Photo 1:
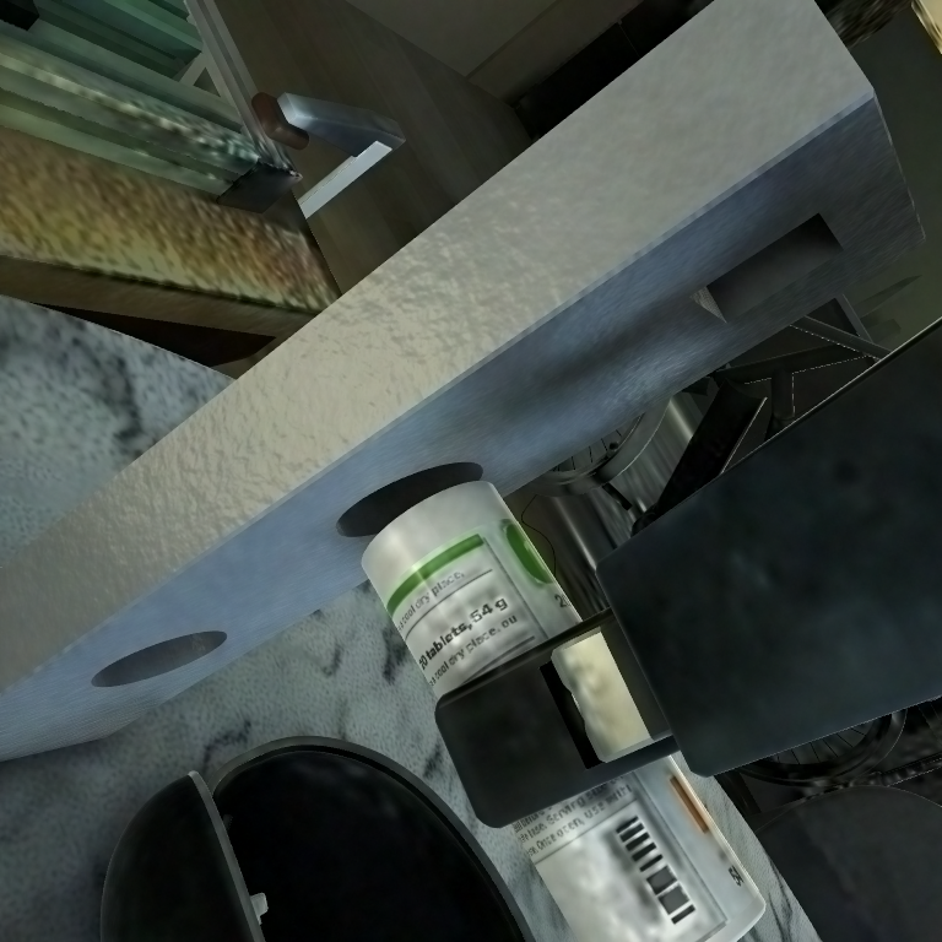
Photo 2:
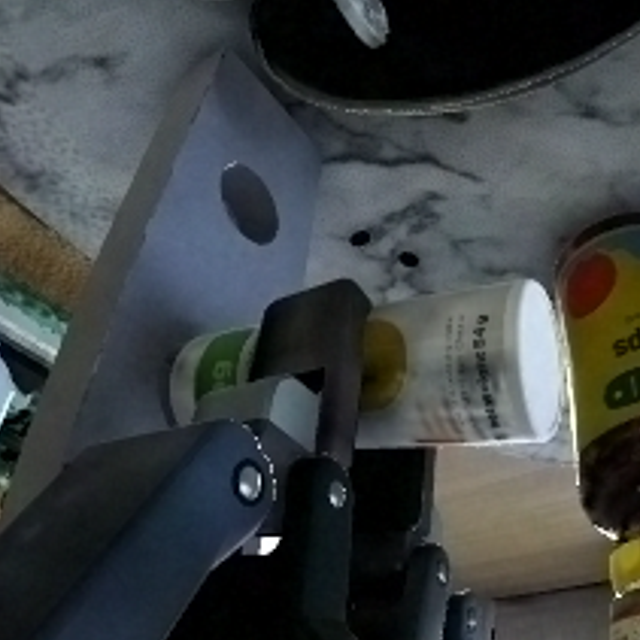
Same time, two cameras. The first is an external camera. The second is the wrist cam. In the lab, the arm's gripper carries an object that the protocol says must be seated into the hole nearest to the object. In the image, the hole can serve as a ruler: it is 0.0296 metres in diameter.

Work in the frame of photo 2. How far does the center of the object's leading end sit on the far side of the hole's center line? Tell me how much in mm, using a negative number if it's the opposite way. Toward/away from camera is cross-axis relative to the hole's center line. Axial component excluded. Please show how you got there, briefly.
Photo 2: leading end at (213, 391), hole at (201, 396)
Photo 1: leading end at (429, 527), hole at (410, 500)
Let g be the gap along the axis, d the offset away from photo 2's camera, and s the offset downward in photo 2
s ≈ -0.4 mm
In photo 2 it looks 3.3 mm out along the axis: 0.73 g + 0.68 d = 3.3
In photo 1 it looks 5.9 mm out along the axis: 0.96 g - 0.09 d - 0.26 s = 5.9
Solving: g = 5.9 mm, d = -1.5 mm
=> -1.5
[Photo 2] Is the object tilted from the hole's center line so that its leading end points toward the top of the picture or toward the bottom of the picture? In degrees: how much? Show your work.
Leading end at (213, 391)
50 mm back along its center line: (387, 375)
If it were straight, that would be at (391, 341)
The difference has a component of 30.9 px toward the bottom of the picture
At about 4.99 px/mm, that's 30.9 / 4.99 = 6.2 mm
Its back end leans asin(6.2 / 50) = 7° that way, so its leading end points toward the top of the picture
=> 7 deg up
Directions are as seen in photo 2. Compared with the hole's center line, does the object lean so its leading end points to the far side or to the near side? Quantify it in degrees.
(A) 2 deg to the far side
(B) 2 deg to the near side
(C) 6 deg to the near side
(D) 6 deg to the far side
D
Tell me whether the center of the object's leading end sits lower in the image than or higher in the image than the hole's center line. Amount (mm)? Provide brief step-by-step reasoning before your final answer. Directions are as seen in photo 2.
Leading end at (213, 391), hole at (201, 396)
Gap along the axis ≈ 5.9 mm
Pushed straight in, it lands at (197, 396)
Its miss has a component of 1.5 px toward the top of the picture
Scale that way ≈ 3.88 px/mm
Offset = 1.5 / 3.88 = 0.4 mm
=> 0.4 mm higher
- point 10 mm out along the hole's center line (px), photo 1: (430, 549)
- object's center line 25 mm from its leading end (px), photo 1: (499, 641)
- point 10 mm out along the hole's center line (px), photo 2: (229, 388)
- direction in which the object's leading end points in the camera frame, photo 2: [-0.74, 0.08, 0.67]
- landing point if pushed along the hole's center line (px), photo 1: (417, 499)
